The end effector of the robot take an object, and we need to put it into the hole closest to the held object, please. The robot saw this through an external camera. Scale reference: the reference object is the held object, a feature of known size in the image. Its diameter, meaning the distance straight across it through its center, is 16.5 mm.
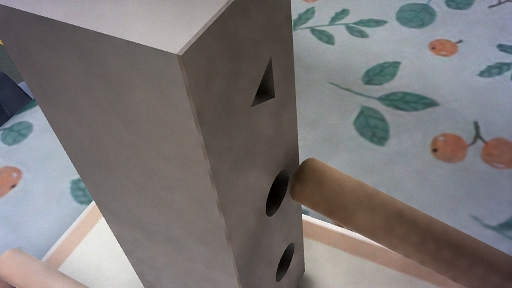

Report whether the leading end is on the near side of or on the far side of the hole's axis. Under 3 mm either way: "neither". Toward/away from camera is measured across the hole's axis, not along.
neither
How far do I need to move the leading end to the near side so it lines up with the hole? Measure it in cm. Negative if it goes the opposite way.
0.1
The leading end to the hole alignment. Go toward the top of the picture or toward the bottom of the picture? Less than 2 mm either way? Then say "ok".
down
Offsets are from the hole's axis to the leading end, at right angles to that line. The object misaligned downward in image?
No
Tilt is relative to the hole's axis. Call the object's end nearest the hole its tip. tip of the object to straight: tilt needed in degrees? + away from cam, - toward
+18°
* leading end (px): [293, 173]
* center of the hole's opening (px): [277, 192]
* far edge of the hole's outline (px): [285, 195]
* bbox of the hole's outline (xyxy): [265, 168, 288, 216]
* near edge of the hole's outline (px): [269, 190]
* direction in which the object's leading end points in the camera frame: [-0.89, -0.45, 0.09]
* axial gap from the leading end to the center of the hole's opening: 0.3 cm
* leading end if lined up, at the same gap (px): [284, 195]
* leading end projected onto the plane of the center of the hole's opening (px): [286, 171]
